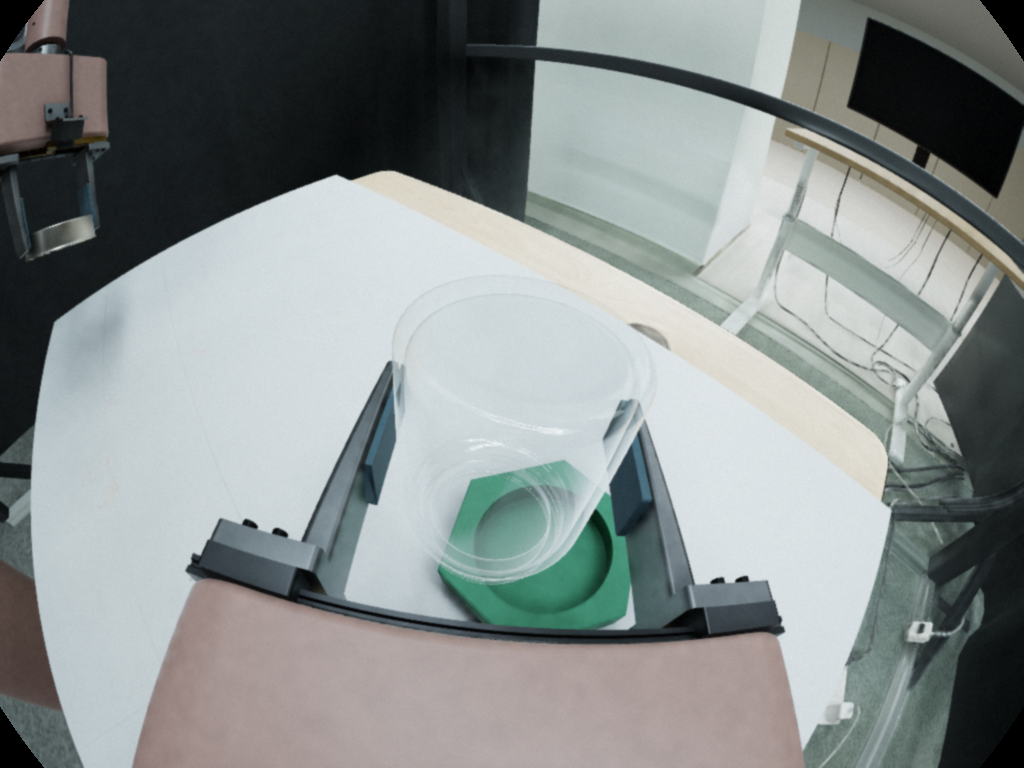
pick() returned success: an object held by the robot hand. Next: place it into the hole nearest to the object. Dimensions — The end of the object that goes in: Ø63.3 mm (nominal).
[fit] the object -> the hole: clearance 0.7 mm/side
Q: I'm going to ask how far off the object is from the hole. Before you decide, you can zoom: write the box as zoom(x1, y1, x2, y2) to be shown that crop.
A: zoom(280, 290, 700, 710)
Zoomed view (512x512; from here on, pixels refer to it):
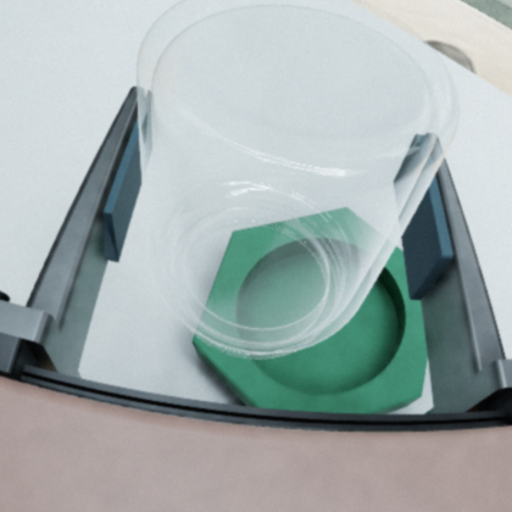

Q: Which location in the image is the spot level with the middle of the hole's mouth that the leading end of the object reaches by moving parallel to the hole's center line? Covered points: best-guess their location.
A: x=253, y=292

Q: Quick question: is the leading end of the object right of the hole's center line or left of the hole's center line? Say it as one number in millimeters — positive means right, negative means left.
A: -26.5

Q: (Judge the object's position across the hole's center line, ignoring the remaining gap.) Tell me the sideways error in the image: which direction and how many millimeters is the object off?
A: Left, 26.5 mm

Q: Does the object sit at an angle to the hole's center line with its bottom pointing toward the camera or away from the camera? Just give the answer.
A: toward

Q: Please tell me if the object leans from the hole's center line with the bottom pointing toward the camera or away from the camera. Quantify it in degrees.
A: toward, 7°

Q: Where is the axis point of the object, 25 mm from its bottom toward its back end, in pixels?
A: x=262, y=247

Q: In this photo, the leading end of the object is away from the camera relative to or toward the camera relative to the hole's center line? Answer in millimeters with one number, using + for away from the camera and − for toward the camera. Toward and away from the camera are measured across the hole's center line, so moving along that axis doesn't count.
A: 4.6

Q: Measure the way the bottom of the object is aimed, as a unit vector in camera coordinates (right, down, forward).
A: [-0.16, 0.75, 0.64]

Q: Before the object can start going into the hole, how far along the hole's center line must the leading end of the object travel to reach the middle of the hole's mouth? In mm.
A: 7.6 mm

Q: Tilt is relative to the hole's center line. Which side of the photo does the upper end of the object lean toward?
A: The right.

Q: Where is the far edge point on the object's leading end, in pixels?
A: x=264, y=220

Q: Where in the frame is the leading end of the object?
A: x=253, y=284

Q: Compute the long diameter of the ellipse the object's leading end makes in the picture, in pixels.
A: 165 px

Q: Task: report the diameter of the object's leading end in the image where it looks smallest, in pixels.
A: 139 px

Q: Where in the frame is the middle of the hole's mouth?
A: x=321, y=311

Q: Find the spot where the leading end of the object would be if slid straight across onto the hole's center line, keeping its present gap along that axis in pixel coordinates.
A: x=324, y=304

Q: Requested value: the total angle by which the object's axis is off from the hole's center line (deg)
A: 10°

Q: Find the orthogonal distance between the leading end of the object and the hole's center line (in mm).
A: 26.9 mm
